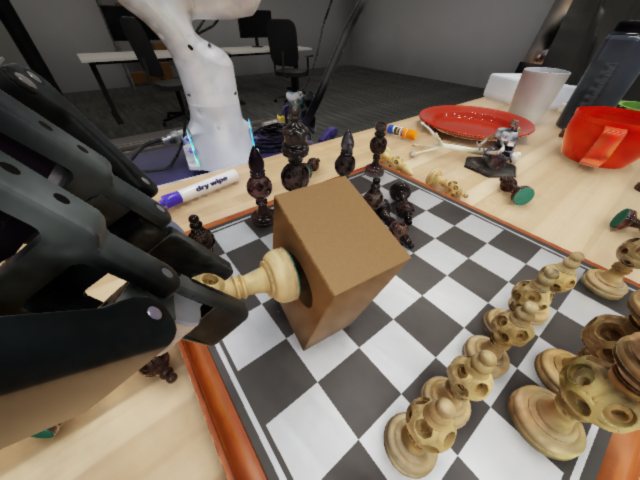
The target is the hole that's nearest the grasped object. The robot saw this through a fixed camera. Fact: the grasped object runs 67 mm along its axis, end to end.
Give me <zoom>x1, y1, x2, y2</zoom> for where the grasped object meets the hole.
<zoom>180, 200, 330, 350</zoom>
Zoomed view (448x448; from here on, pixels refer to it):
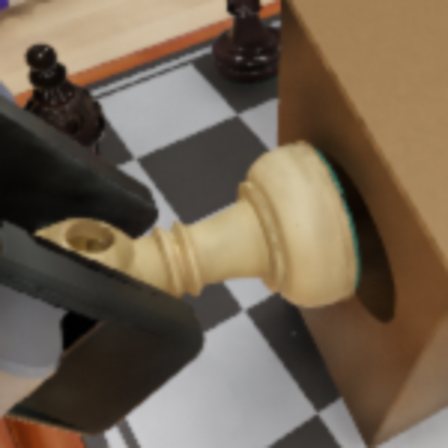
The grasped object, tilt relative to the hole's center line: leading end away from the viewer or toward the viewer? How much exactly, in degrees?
4° away
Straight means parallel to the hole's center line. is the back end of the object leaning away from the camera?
no
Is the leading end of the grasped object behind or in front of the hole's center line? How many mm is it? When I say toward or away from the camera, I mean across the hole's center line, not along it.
2.3 mm in front
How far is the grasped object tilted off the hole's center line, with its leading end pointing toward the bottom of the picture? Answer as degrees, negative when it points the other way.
5
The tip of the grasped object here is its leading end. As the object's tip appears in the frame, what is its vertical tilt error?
Tip tilted down
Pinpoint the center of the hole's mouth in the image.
(351, 237)
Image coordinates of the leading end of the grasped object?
(325, 219)
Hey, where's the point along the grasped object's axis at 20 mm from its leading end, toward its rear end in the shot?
(215, 254)
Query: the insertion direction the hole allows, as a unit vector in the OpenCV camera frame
[0.86, -0.33, 0.40]
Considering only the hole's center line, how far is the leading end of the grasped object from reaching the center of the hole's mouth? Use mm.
3.6 mm
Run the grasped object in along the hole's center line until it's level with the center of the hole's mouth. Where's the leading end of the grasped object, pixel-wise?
(343, 211)
